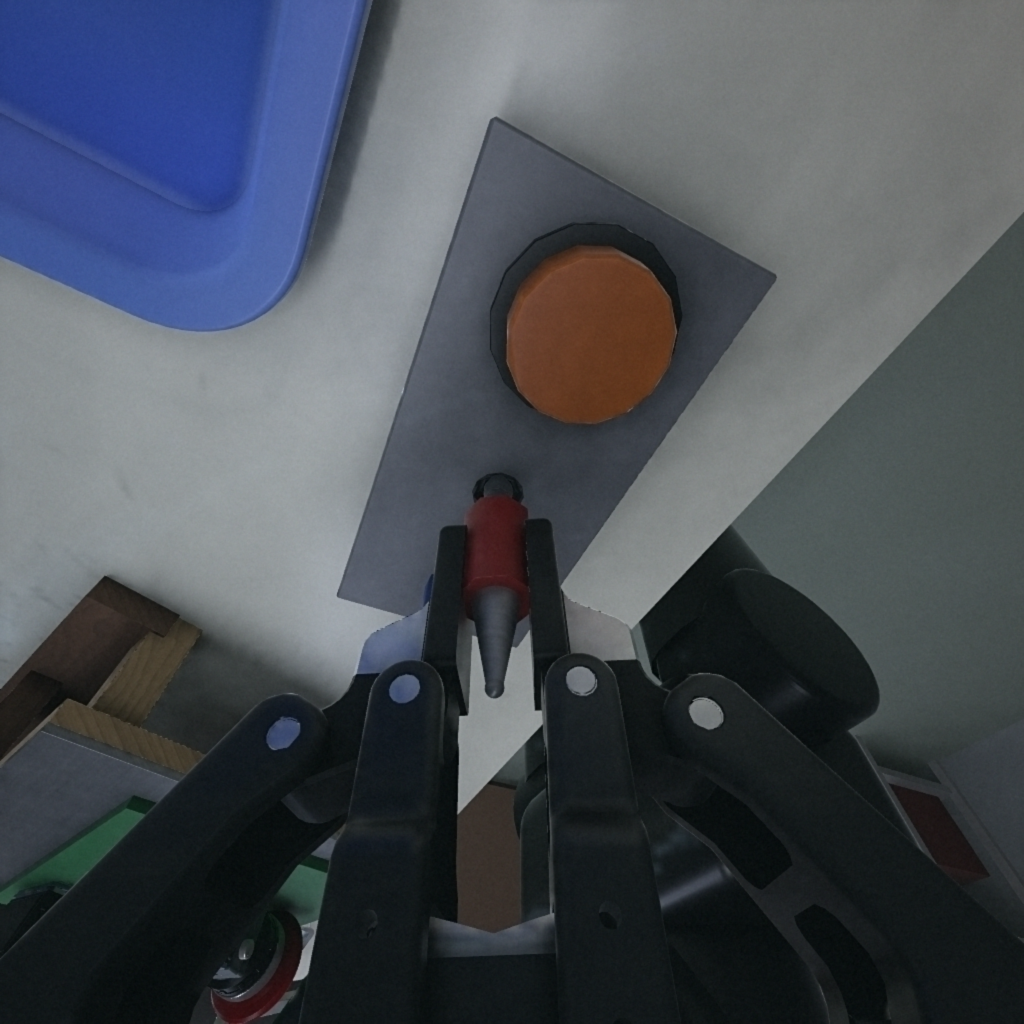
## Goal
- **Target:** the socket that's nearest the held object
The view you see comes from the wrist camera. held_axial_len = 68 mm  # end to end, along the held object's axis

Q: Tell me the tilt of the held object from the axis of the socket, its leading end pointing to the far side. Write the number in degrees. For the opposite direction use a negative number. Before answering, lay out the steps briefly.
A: Leading end at (498, 481)
50 mm back along its center line: (495, 617)
If it were straight, that would be at (493, 614)
The difference has a component of 3.1 px to the far side
At about 3.29 px/mm, that's 3.1 / 3.29 = 0.9 mm
Its tail end leans asin(0.9 / 50) = 1° that way, so its leading end points to the near side
So: -1
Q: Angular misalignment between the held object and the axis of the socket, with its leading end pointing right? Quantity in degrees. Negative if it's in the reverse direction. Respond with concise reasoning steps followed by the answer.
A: Leading end at (498, 481)
50 mm back along its center line: (495, 617)
If it were straight, that would be at (493, 614)
The difference has a component of 3.0 px right
At about 4.88 px/mm, that's 3.0 / 4.88 = 0.6 mm
Its tail end leans asin(0.6 / 50) = 1° that way, so its leading end points left
So: -1
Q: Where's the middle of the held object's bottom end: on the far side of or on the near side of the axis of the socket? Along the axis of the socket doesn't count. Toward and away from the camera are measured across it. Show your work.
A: Leading end at (498, 481), socket at (497, 494)
Gap along the axis ≈ 1.2 mm
Pushed straight in, it lands at (498, 479)
Its miss has a component of 15.4 px to the near side
Scale that way ≈ 2.85 px/mm
Offset = 15.4 / 2.85 = 5.4 mm
So: Near side
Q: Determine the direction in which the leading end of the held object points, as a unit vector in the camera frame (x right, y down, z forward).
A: [-0.01, -0.61, 0.79]
